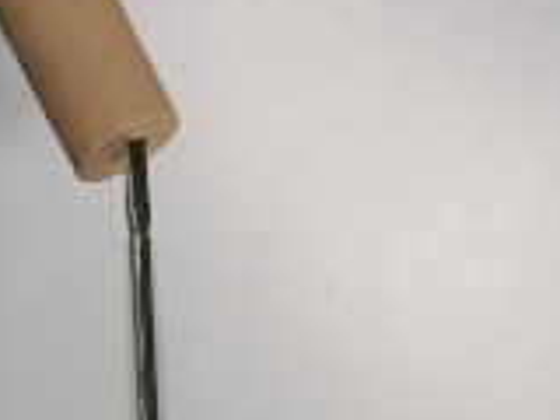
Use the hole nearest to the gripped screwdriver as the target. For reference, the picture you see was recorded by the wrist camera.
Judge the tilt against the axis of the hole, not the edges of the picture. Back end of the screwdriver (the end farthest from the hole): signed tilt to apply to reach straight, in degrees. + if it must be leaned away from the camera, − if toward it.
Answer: 6°

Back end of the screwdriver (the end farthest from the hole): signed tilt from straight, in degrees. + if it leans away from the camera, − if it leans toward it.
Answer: -6°

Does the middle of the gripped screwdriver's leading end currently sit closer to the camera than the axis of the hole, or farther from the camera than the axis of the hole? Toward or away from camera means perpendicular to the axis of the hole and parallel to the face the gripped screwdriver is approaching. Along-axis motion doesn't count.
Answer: Closer

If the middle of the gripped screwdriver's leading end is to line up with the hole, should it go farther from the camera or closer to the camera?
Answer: Farther

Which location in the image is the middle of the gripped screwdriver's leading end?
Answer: x=134, y=140

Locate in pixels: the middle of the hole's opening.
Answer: x=129, y=150

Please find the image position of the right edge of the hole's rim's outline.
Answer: x=148, y=138

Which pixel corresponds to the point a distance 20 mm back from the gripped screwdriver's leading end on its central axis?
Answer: x=142, y=287

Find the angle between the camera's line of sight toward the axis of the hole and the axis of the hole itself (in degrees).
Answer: 72

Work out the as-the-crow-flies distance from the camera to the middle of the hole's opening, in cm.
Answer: 21.0 cm

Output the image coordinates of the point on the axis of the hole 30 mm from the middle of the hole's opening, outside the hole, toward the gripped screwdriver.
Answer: x=226, y=337

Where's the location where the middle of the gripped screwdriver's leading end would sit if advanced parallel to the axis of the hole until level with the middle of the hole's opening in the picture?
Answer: x=127, y=127

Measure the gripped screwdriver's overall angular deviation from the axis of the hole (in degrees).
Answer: 25
